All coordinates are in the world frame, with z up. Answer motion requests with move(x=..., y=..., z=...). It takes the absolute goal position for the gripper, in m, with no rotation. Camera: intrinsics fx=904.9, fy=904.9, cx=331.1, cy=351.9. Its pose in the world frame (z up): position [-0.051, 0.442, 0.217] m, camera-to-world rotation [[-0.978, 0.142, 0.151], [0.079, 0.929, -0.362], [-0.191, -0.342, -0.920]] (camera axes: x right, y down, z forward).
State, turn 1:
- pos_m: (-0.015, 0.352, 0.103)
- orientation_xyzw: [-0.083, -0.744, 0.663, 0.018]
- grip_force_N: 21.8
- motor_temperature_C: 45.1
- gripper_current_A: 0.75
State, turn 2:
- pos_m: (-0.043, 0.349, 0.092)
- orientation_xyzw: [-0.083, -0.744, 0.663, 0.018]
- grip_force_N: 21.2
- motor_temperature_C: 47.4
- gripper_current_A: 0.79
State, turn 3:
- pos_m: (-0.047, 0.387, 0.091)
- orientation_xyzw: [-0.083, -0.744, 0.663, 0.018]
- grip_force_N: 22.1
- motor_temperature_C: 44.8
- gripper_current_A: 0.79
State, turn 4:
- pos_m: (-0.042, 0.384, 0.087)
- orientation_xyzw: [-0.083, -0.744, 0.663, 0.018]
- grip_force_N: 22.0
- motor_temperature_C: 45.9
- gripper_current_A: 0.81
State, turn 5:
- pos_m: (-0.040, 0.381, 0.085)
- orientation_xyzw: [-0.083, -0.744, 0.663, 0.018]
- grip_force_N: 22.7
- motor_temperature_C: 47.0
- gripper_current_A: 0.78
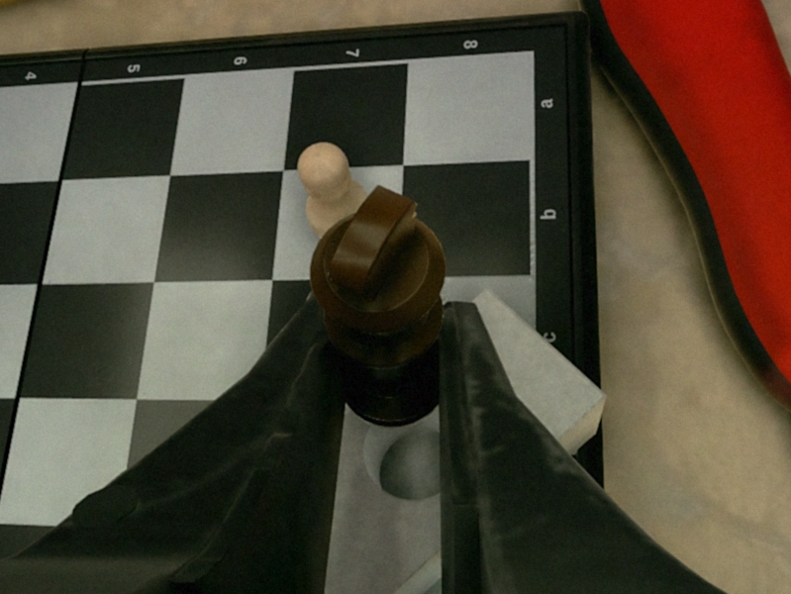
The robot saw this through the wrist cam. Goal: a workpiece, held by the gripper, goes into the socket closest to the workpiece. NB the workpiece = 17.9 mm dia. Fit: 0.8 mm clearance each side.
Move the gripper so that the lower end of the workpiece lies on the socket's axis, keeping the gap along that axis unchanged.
move(x=-0.040, y=0.386, z=0.085)
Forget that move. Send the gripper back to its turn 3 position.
move(x=-0.047, y=0.387, z=0.091)
